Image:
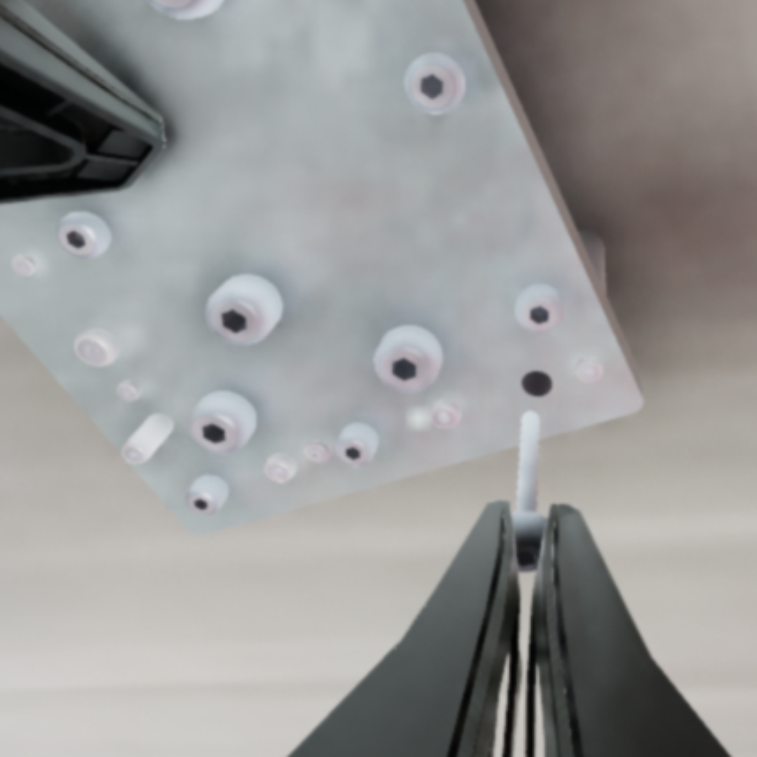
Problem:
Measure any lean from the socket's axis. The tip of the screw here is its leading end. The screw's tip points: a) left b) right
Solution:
a
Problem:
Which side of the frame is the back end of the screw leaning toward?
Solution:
Right
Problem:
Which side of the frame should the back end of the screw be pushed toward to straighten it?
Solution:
Left
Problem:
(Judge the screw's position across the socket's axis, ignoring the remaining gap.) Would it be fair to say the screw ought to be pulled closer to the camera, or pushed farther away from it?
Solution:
pushed
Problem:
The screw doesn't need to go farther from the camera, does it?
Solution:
Yes, it does.
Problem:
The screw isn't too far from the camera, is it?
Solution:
No, it isn't.
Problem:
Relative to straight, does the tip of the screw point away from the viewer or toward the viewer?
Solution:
toward
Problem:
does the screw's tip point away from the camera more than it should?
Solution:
no
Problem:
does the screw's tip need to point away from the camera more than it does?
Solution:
yes
